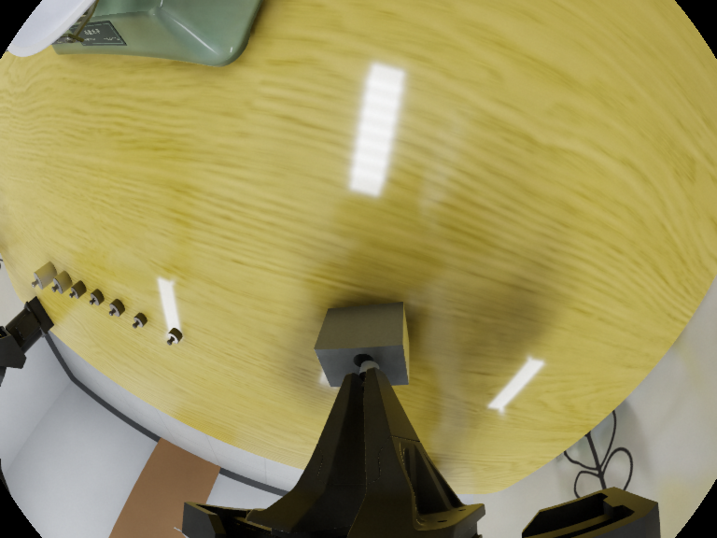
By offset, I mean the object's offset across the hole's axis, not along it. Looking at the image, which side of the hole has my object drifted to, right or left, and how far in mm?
Right, 3 mm
